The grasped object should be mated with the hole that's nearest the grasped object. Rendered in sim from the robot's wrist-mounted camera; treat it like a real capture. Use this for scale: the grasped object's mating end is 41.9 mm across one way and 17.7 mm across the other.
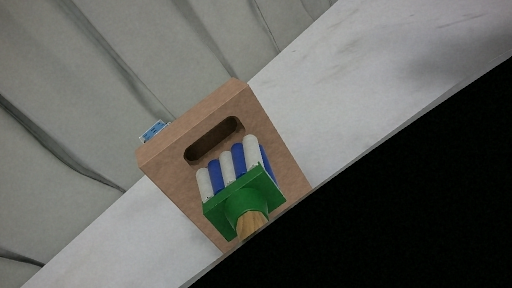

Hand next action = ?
Swing the grasped object's tail end 12° right and 2° down in the image, pivoting on its leading end. Move the grasped object 0.8 mm left and 2.5 mm up in the image. Then slide it straight in.
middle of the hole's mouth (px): (215, 143)
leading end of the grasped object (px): (229, 162)
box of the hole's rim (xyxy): [184, 116, 245, 169]
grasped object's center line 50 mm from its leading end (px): (244, 203)
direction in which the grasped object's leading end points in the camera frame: [-0.20, -0.32, 0.93]
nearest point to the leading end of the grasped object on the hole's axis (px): (228, 158)
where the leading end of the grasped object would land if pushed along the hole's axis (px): (216, 146)
